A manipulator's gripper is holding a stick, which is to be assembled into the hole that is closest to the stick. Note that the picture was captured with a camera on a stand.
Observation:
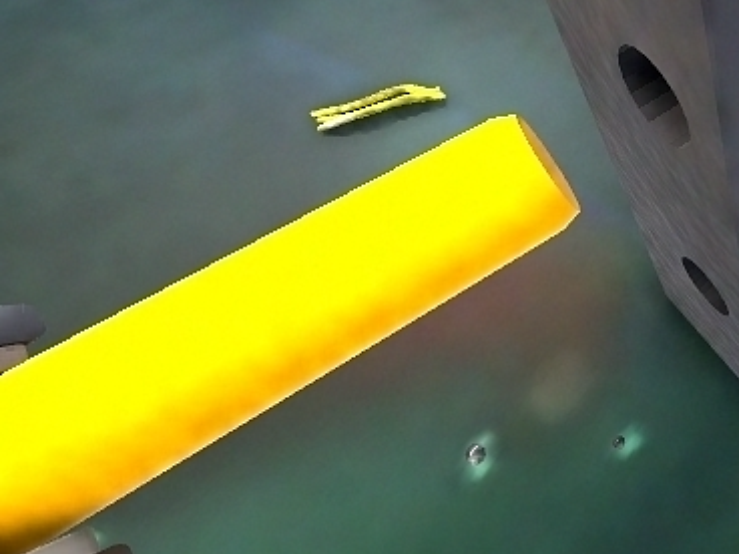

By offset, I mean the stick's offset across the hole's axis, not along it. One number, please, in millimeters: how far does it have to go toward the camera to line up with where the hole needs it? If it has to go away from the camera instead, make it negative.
-2 mm
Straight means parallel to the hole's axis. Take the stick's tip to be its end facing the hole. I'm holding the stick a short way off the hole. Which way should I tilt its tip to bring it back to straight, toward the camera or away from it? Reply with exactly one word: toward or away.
away
